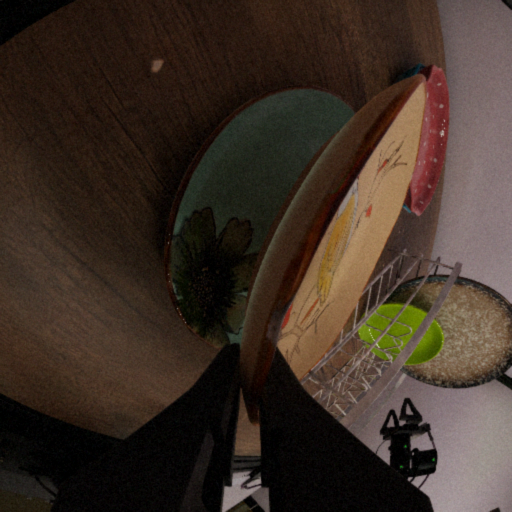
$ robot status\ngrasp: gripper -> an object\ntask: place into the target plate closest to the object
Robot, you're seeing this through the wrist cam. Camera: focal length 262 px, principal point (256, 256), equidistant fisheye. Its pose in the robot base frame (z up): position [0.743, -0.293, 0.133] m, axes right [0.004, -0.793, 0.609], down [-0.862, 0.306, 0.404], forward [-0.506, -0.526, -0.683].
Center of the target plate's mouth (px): (304, 236)
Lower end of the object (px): (324, 243)
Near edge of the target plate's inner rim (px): (188, 183)
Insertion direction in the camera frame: [-0.61, -0.40, 0.68]
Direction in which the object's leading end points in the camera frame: [-0.77, -0.45, 0.46]
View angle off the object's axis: 75 degrees
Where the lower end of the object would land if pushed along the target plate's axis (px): (286, 225)
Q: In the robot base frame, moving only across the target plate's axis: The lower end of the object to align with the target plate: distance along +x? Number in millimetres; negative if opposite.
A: -13
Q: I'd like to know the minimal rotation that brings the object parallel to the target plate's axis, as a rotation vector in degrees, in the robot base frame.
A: [-13, 9, 0]
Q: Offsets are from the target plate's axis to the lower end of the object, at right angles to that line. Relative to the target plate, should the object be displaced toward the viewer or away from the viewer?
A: Away from the viewer
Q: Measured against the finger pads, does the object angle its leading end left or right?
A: Left
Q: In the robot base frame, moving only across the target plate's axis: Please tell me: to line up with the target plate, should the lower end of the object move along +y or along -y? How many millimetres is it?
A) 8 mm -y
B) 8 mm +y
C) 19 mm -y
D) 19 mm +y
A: C
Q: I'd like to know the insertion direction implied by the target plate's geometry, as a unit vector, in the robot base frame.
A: [0.00, 0.00, -1.00]
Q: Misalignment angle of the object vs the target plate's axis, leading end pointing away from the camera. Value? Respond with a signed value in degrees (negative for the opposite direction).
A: -16
